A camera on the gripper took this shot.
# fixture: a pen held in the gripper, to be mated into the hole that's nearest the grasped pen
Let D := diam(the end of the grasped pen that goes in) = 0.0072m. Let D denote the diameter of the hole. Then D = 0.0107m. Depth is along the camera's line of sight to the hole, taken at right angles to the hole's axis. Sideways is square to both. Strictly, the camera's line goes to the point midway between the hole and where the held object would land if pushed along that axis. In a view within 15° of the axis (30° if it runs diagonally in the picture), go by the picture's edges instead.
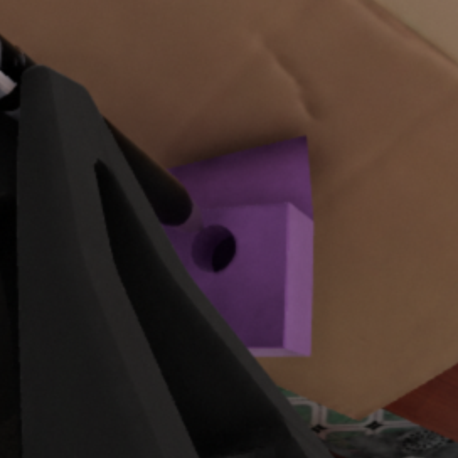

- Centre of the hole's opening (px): [213, 248]
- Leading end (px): [203, 230]
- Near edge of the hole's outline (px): [232, 259]
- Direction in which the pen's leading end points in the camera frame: [0.48, 0.38, 0.79]
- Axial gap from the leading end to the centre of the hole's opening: 0.2 mm
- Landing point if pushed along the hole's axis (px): [203, 230]
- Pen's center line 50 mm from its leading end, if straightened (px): [82, 163]
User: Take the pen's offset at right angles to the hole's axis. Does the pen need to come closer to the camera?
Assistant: Yes.
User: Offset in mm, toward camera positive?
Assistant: -4.2 mm
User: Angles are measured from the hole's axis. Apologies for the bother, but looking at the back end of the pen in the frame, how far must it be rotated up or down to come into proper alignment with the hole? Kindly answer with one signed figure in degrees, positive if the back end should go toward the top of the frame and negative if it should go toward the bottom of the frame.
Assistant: -4°
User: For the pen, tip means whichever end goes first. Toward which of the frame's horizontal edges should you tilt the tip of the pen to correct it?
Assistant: Toward the top edge
